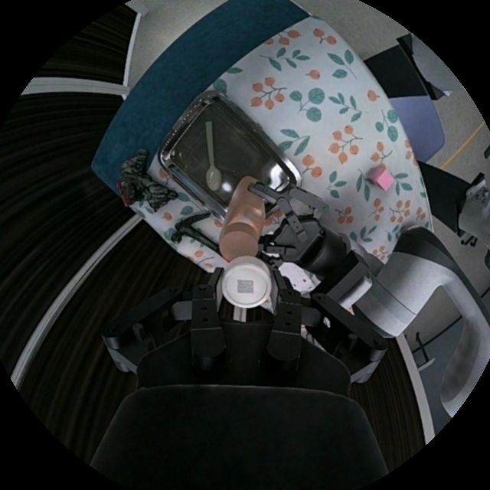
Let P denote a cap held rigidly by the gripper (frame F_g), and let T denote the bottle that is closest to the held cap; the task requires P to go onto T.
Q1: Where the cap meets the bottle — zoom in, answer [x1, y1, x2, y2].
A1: [200, 210, 300, 310]
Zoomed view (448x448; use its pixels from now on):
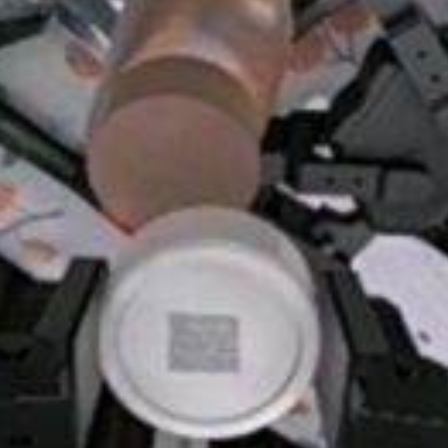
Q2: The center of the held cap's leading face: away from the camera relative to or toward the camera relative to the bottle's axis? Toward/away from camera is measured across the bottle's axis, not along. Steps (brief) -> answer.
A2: Leading end at (209, 304), bottle at (172, 172)
Gap along the axis ≈ 24.6 mm
Pushed straight on, it lands at (214, 226)
Its miss has a component of 50.3 px away from the camera
Scale that way ≈ 3.7 px/mm
Offset = 50.3 / 3.7 = 13.6 mm
So: away
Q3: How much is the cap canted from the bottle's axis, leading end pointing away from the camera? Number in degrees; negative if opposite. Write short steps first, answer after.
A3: Leading end at (209, 304)
10 mm back along its center line: (208, 327)
If it were straight, that would be at (207, 341)
The difference has a component of 11.7 px toward the camera
At about 3.67 px/mm, that's 11.7 / 3.67 = 3.2 mm
Its rear end leans asin(3.2 / 10) = 19° that way, so its leading end points away from the camera
So: 19
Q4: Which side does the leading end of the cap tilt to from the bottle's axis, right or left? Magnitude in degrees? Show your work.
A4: Leading end at (209, 304)
10 mm back along its center line: (208, 327)
If it were straight, that would be at (207, 341)
The difference has a component of 0.0 px right
At about 5.33 px/mm, that's 0.0 / 5.33 = 0.0 mm
Its rear end leans asin(0.0 / 10) = 0° that way
So: 0°
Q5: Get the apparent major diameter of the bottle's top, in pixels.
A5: 174 px
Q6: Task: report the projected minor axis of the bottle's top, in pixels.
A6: 141 px
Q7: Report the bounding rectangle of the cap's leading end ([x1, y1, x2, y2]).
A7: [106, 206, 313, 393]
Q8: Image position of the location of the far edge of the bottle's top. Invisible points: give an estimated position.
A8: (167, 239)
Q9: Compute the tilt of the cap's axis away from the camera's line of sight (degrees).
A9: 26°
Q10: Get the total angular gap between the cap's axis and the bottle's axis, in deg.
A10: 19°
